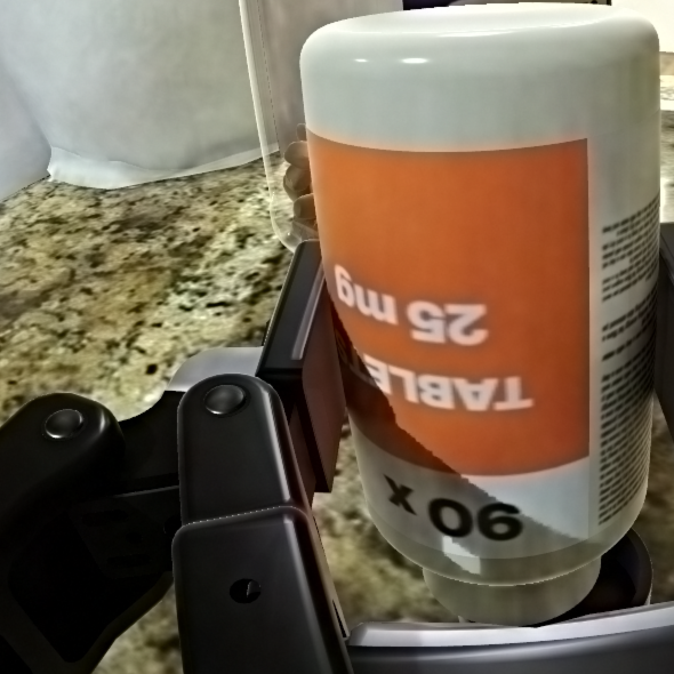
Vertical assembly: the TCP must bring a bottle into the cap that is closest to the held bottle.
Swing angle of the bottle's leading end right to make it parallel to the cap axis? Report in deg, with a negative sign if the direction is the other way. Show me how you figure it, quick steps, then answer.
Leading end at (511, 559)
50 mm back along its center line: (497, 351)
If it were straight, that would be at (493, 368)
The difference has a component of 4.1 px right
At about 6.37 px/mm, that's 4.1 / 6.37 = 0.6 mm
Its top leans asin(0.6 / 50) = 1° that way, so its leading end points left
Final answer: 1
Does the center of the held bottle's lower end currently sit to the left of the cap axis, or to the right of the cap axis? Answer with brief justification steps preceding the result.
Leading end at (511, 559), cap at (551, 569)
Gap along the axis ≈ 4.2 mm
Pushed straight in, it lands at (512, 571)
Its miss has a component of 39.3 px left
Scale that way ≈ 5.06 px/mm
Offset = 39.3 / 5.06 = 7.8 mm
Final answer: left
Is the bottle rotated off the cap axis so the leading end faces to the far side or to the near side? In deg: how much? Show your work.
Leading end at (511, 559)
50 mm back along its center line: (497, 351)
If it were straight, that would be at (493, 368)
The difference has a component of 17.8 px to the far side
At about 3.8 px/mm, that's 17.8 / 3.8 = 4.7 mm
Its top leans asin(4.7 / 50) = 5° that way, so its leading end points to the near side
Final answer: 5 deg to the near side
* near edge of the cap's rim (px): (558, 641)
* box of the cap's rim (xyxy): [462, 506, 639, 641]
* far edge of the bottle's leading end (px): (509, 502)
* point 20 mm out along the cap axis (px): (549, 507)
